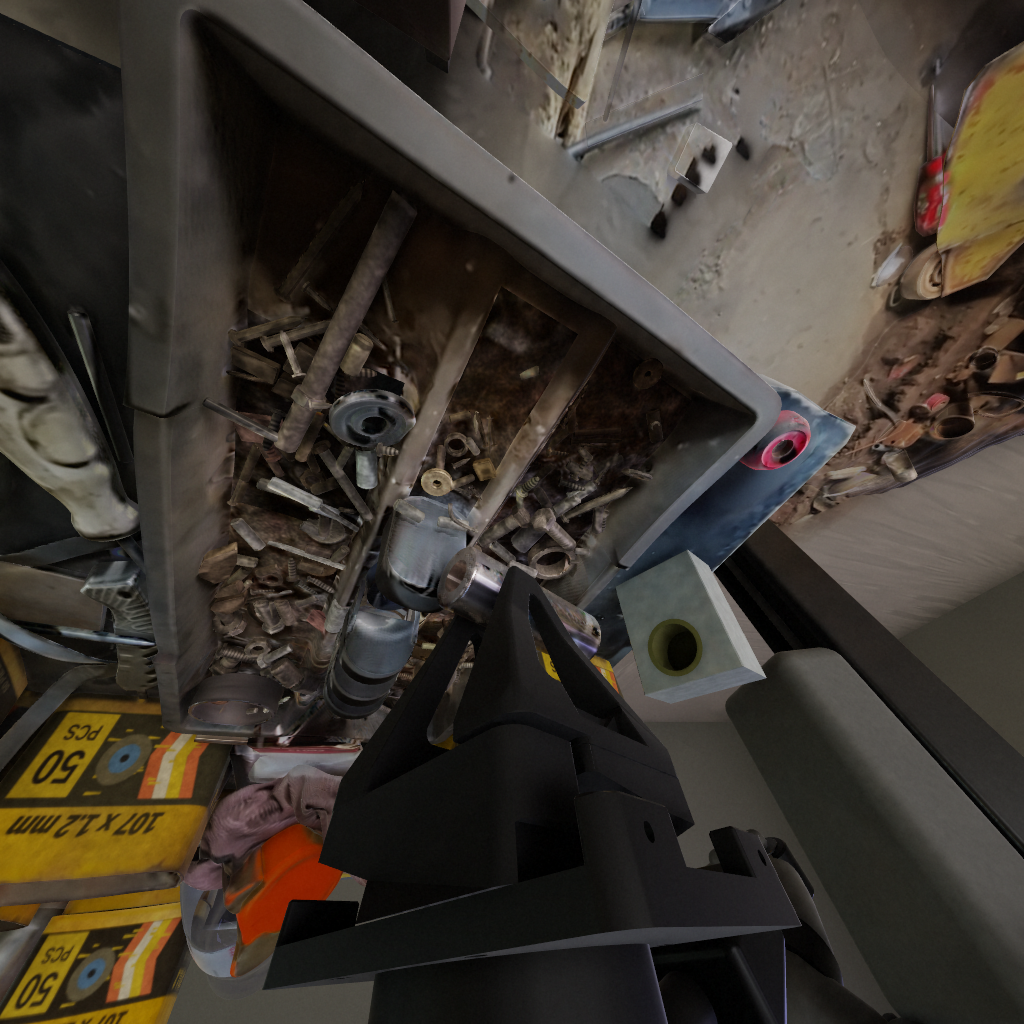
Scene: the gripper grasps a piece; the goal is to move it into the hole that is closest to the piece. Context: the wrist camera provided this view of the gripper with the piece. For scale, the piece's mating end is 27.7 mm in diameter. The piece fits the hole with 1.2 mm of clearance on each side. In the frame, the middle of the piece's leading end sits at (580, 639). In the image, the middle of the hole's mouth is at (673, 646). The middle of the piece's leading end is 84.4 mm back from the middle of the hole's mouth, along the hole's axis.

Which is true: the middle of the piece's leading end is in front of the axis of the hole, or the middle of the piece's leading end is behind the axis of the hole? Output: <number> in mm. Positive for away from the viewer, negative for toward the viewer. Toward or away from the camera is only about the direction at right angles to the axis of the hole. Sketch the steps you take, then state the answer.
Leading end at (580, 639), hole at (673, 646)
Gap along the axis ≈ 84.4 mm
Pushed straight in, it lands at (665, 672)
Its miss has a component of 0.5 px away from the viewer
Scale that way ≈ 1.54 px/mm
Offset = 0.5 / 1.54 = 0.3 mm
Answer: 0.3
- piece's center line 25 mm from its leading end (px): (548, 623)
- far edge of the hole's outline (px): (653, 638)
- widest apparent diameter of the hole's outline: 47 px
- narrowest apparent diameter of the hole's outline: 44 px
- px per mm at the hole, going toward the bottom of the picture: 1.6
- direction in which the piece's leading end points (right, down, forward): [0.73, 0.49, 0.48]
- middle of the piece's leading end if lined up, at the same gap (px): (591, 608)
